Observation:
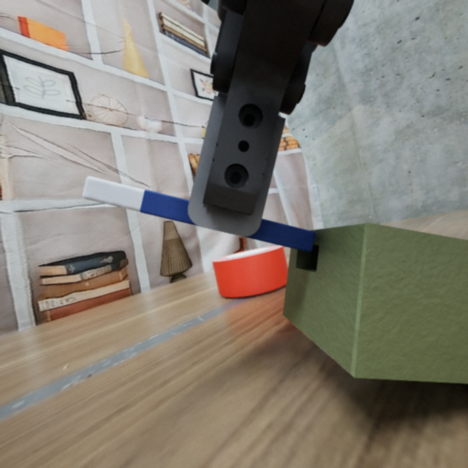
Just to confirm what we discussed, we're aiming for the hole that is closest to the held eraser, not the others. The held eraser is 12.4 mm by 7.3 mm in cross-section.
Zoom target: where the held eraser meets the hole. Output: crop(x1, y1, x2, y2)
crop(230, 180, 350, 300)
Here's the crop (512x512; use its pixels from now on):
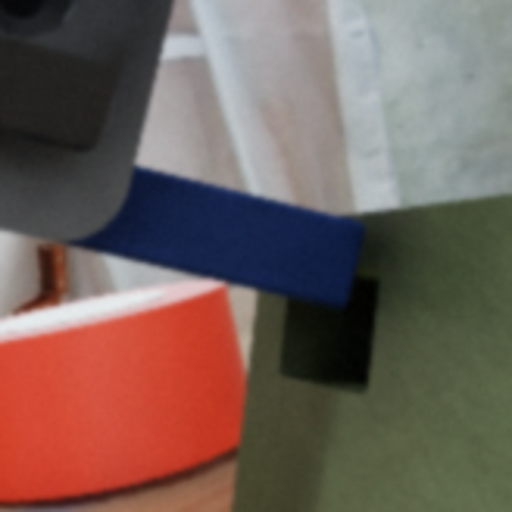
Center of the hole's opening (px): (325, 324)
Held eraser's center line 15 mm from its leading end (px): (161, 222)
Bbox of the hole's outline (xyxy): [278, 264, 381, 396]
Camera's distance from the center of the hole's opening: 8.2 cm
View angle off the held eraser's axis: 63.3 deg
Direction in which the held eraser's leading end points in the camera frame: [0.96, 0.23, 0.13]
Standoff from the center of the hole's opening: 0.8 mm
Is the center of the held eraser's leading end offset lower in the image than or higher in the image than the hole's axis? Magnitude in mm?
Higher, 5.3 mm
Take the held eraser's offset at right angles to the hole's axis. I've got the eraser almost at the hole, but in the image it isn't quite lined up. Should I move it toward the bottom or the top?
bottom
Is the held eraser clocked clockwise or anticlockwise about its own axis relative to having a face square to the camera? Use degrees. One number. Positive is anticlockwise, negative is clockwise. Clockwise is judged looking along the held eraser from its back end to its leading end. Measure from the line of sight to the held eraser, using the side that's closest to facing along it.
2.4
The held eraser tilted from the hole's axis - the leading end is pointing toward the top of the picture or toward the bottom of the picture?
Down
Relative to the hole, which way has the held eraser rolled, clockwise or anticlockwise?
Clockwise
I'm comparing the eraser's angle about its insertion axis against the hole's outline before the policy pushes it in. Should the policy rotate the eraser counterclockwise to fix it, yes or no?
Yes.
